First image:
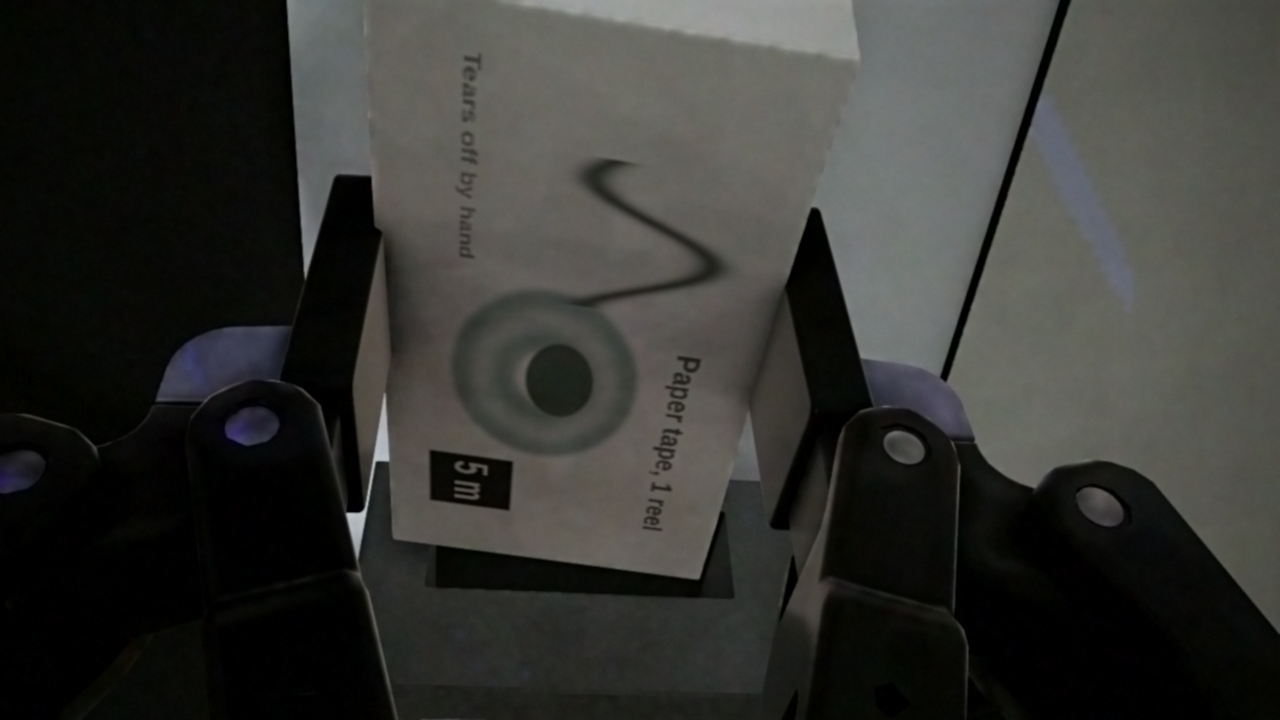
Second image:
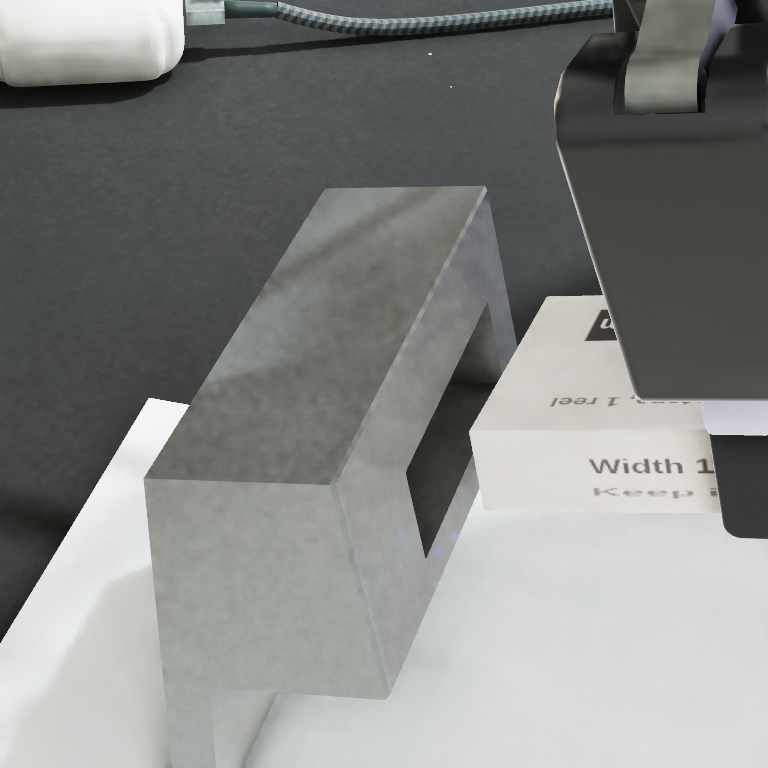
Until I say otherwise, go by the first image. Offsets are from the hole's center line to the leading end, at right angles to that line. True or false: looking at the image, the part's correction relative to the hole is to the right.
True
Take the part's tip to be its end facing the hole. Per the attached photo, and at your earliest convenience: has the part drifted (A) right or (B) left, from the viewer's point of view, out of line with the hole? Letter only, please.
B
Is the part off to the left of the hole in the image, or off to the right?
It's off to the left.
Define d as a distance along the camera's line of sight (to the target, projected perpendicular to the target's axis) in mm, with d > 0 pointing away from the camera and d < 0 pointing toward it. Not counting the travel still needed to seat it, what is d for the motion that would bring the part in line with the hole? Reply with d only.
2
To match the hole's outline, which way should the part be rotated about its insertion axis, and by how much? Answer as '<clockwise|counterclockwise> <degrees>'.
counterclockwise 6
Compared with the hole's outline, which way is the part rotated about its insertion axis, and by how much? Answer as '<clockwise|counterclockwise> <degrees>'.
clockwise 6
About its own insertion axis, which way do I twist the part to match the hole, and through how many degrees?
Counterclockwise, through 6 degrees.
